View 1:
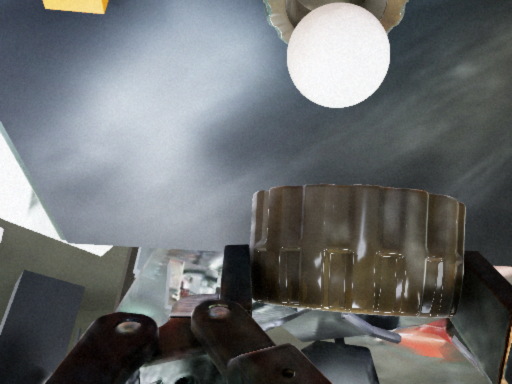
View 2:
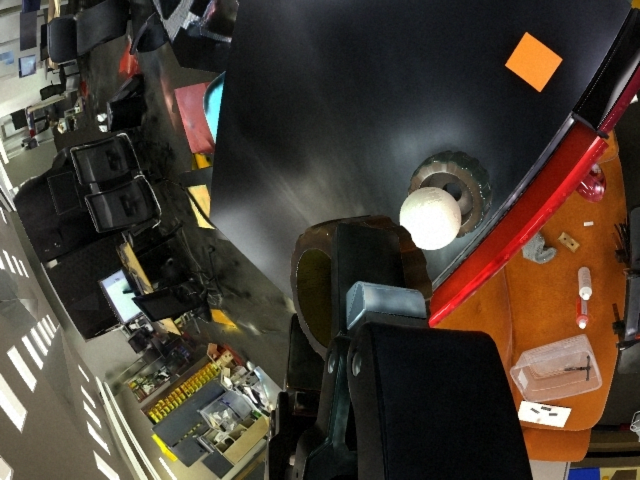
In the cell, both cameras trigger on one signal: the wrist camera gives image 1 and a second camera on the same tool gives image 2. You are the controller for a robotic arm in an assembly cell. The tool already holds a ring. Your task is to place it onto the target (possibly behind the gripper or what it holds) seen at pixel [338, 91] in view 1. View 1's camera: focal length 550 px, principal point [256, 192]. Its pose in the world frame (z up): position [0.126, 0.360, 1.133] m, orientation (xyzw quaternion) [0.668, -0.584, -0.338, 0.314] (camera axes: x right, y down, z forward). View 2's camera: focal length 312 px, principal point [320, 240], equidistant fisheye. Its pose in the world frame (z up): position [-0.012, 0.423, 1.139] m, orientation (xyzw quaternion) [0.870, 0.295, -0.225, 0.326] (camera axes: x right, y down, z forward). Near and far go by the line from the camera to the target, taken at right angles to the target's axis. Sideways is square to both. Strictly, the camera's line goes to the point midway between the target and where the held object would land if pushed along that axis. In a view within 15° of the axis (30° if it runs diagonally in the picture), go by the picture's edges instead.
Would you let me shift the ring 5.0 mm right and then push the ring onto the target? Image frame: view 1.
Not yet. That move goes the wrong way. Tilt the ring's back end 3° right and 26° to the near side, pivoting on its leading end. Move the ring 5.0 mm left. Then slide it straight on.
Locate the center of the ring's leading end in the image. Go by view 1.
[355, 201]
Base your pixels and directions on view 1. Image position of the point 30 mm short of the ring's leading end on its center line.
[350, 303]
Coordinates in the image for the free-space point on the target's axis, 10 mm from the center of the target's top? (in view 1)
[338, 112]
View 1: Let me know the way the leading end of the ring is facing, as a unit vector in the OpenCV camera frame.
[0.07, -0.99, 0.16]
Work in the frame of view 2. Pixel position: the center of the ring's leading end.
[380, 283]
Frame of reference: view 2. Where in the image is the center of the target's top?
[420, 231]
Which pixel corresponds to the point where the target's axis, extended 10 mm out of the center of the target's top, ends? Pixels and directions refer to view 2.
[414, 239]
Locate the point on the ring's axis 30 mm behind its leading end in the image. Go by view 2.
[323, 298]
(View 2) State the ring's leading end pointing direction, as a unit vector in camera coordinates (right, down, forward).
[0.86, -0.13, 0.50]
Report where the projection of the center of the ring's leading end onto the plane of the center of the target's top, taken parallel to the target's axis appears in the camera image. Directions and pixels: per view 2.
[417, 238]
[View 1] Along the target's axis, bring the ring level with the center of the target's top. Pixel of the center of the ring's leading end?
[352, 90]
